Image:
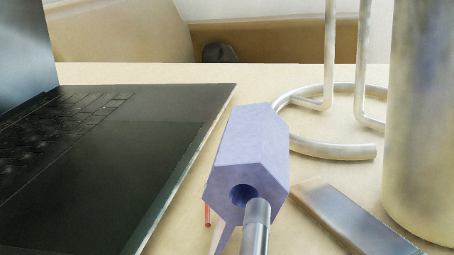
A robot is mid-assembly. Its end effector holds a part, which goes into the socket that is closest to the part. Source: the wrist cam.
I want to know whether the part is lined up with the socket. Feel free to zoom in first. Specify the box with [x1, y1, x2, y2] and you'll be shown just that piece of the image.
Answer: [190, 115, 330, 255]
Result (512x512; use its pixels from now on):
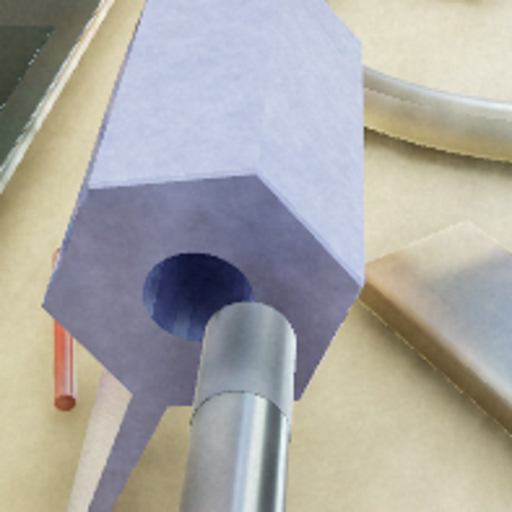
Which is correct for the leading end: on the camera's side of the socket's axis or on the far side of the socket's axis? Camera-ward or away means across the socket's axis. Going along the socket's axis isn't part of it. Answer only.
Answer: Camera's side
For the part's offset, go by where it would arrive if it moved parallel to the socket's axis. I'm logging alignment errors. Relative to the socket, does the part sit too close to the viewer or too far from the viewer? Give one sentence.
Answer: It sits too close to the viewer.
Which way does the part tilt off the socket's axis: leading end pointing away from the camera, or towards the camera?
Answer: Away
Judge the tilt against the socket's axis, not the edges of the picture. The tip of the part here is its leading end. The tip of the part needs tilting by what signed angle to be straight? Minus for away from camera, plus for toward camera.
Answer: +5.5°
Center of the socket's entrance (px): x=198, y=298
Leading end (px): x=250, y=334
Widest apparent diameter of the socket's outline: 113 px
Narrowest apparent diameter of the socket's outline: 88 px
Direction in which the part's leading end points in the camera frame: [0.14, -0.38, 0.92]
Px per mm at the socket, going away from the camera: 7.4
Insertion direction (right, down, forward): [0.15, -0.46, 0.87]
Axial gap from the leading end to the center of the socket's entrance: 7 mm
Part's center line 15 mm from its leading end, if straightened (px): x=238, y=442
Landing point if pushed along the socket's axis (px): x=254, y=291
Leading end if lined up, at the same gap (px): x=190, y=341
